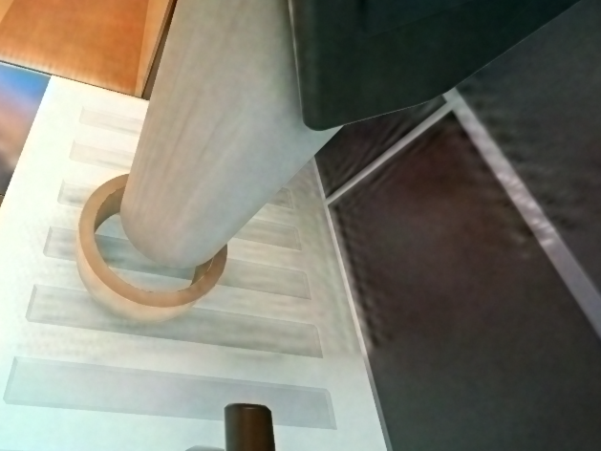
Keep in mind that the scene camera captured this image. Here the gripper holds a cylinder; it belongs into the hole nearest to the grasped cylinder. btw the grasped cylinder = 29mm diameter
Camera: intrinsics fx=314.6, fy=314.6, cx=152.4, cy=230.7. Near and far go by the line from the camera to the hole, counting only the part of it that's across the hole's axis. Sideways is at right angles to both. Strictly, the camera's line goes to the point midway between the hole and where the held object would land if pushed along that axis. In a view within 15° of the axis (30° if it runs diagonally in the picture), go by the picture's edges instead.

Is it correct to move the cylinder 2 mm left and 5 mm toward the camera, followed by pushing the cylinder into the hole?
Yes. It's already straight, so go ahead.
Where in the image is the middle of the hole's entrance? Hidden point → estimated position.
(157, 232)
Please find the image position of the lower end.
(173, 218)
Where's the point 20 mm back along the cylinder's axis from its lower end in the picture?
(201, 170)
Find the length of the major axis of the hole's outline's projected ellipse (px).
124 px
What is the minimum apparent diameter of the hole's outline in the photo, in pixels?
104 px
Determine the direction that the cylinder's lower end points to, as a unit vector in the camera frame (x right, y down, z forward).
[-0.24, 0.47, 0.85]
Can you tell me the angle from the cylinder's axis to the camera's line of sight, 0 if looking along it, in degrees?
36°
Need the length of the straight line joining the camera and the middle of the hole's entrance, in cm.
8.3 cm
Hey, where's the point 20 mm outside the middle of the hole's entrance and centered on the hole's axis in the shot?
(181, 186)
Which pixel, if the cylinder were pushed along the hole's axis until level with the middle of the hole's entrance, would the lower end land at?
(171, 221)
